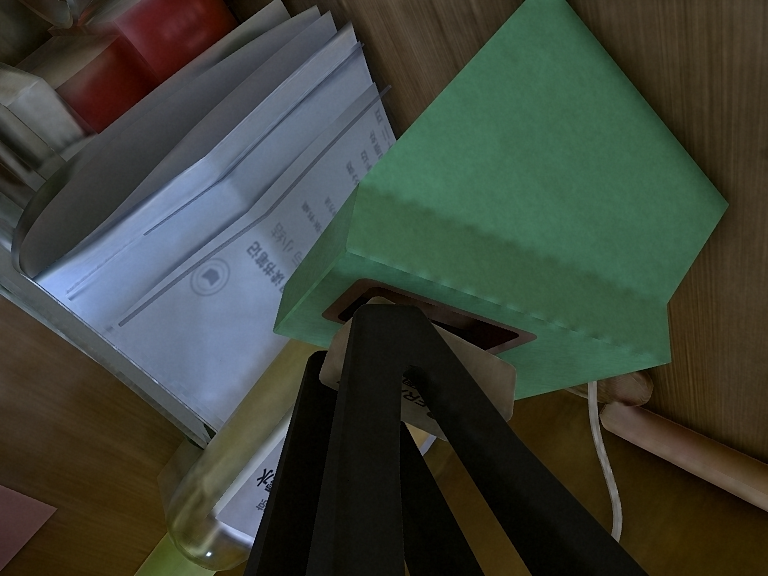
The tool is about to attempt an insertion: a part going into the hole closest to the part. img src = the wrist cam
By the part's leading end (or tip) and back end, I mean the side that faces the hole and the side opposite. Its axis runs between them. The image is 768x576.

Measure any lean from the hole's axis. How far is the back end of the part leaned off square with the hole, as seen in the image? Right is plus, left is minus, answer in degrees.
-5°

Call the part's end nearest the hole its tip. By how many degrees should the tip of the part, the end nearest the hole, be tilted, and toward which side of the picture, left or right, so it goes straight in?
5° to the left

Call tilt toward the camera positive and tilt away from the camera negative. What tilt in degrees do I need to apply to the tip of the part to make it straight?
+12°

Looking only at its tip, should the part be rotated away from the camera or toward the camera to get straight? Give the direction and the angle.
Toward the camera, 12°

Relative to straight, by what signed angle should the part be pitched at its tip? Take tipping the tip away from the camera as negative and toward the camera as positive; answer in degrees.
+12°

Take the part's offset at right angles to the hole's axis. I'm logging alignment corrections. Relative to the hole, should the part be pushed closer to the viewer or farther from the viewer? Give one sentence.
It should be pushed farther from the viewer.

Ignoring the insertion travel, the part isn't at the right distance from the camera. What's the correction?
Move it farther from the camera.

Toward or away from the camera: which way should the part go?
Away from the camera
